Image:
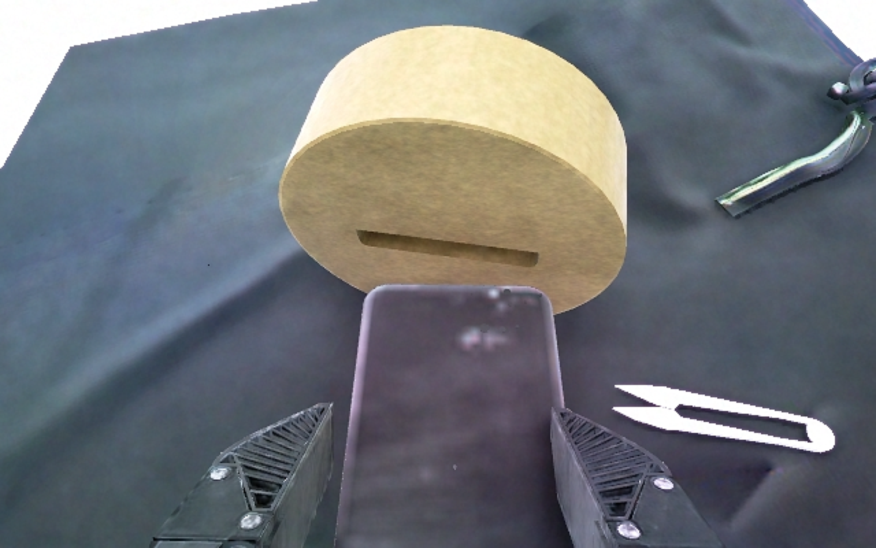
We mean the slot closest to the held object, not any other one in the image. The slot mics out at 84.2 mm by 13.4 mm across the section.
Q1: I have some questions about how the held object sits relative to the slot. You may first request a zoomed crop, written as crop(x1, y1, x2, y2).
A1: crop(280, 48, 780, 548)
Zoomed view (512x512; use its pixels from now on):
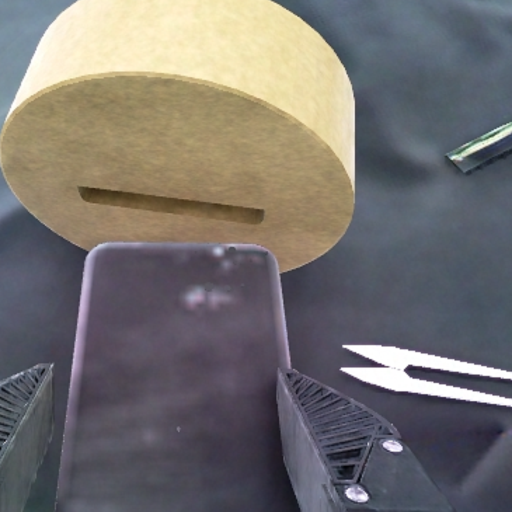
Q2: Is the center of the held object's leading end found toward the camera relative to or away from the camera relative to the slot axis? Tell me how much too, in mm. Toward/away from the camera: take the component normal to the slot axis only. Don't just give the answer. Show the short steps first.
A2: Leading end at [181, 246], slot at [169, 205]
Gap along the axis ≈ 20.8 mm
Pushed straight in, it lands at [189, 205]
Its miss has a component of 3.8 px toward the camera
Scale that way ≈ 1.18 px/mm
Offset = 3.8 / 1.18 = 3.2 mm
So: Toward, 3.2 mm
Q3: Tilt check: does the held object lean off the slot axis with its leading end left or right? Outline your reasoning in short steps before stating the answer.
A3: Leading end at [181, 246]
50 mm back along its center line: [181, 361]
If it were straight, that would be at [159, 362]
The difference has a component of 21.0 px right
At about 2.69 px/mm, that's 21.0 / 2.69 = 7.8 mm
Its tail end leans asin(7.8 / 50) = 9° that way, so its leading end points left
So: Left
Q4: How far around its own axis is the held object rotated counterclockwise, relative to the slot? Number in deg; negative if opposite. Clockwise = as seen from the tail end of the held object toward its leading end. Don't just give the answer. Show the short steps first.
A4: Across its leading end, its midline runs from [101, 245] to [261, 248]
Matched to the slot, that would run from [101, 247] to [261, 246]
So it's rolled about 2° clockwise
So: -2
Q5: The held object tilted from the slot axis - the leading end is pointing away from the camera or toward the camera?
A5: Away
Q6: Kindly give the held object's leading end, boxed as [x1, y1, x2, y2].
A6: [101, 240, 263, 252]
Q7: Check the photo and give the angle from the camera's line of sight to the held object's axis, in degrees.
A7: 58 degrees
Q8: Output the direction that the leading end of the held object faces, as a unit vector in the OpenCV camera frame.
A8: [0.02, -0.83, 0.56]
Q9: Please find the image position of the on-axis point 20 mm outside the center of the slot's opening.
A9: [161, 244]
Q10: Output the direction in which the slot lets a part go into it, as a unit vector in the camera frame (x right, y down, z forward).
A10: [0.19, -0.86, 0.48]
